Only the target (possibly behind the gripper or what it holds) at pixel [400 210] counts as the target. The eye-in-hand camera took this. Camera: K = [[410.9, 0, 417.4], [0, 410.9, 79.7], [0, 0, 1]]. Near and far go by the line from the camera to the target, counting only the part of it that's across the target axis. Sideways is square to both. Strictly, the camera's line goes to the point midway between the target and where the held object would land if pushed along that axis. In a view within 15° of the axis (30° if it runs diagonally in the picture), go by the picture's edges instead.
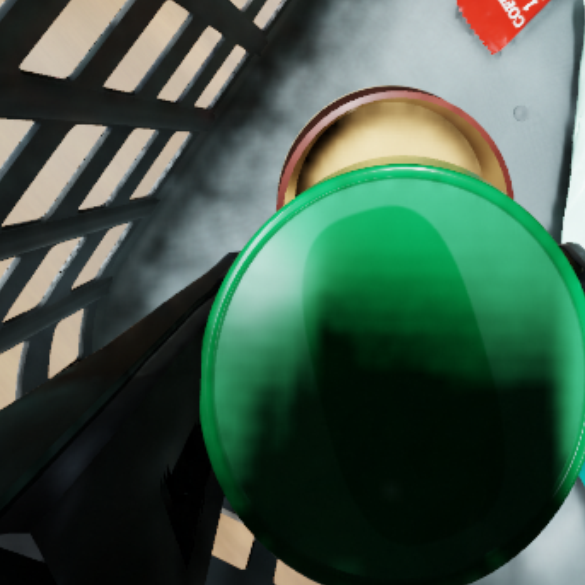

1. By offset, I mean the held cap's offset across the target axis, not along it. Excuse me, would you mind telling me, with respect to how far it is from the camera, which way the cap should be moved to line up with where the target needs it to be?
Nearer the camera
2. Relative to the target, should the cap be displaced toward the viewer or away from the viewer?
Toward the viewer
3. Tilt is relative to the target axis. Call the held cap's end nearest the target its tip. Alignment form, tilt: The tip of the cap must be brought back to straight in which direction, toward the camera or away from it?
The tip must be brought back 3° toward the camera.
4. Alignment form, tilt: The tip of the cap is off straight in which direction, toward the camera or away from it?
The tip is off straight by 3° away from the camera.
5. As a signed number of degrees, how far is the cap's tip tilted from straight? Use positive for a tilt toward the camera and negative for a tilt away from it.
-3°
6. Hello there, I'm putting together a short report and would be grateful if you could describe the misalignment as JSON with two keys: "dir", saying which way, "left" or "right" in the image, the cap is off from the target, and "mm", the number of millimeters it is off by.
{"dir": "left", "mm": 7.5}
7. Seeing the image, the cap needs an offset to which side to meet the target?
The right
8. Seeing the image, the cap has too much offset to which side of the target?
The left
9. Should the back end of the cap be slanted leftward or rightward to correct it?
It should be slanted rightward.
